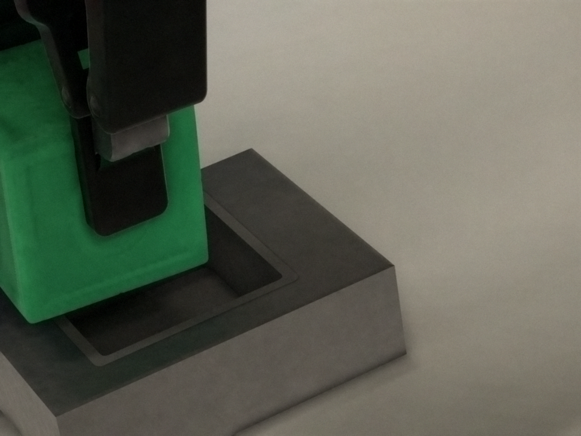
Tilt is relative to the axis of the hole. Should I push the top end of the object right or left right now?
Left
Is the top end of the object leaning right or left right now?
Right
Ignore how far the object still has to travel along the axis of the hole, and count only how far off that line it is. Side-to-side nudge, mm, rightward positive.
17.1 mm
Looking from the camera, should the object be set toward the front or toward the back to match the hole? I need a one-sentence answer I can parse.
It should be set toward the back.
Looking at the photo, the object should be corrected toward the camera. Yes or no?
No
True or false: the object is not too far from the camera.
True
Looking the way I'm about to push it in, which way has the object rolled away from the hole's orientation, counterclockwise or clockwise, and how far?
Clockwise, 2°.
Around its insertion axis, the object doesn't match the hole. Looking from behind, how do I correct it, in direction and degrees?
Counter-clockwise by 2°
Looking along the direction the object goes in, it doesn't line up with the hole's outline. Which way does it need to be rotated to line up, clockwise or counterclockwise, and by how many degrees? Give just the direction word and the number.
counterclockwise 2
